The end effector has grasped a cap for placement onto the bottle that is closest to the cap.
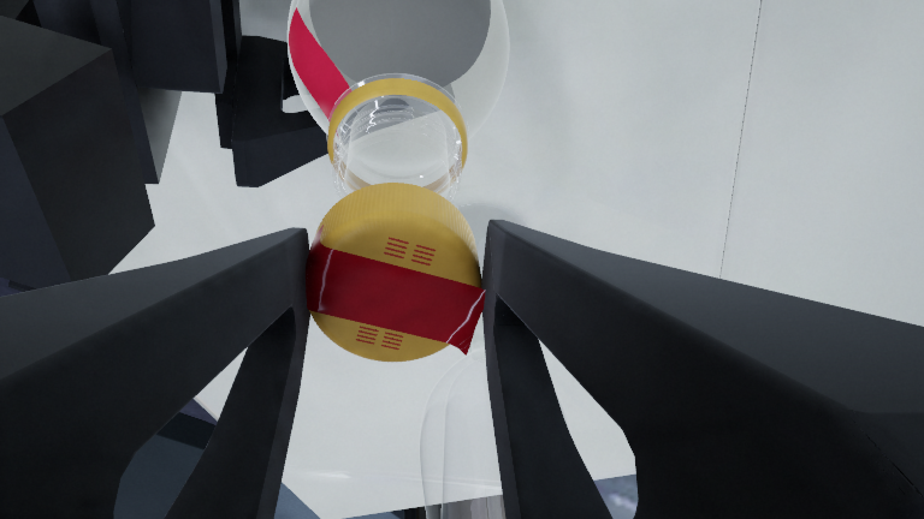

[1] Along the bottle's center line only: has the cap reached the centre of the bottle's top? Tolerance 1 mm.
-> No
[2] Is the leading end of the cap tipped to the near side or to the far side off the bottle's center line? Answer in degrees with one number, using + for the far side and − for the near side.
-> 17
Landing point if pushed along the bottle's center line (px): (398, 186)
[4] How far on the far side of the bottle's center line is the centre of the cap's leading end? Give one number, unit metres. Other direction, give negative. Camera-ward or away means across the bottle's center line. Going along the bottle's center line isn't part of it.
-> 0.000
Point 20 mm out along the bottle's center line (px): (395, 253)
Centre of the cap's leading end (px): (395, 258)
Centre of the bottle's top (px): (397, 185)
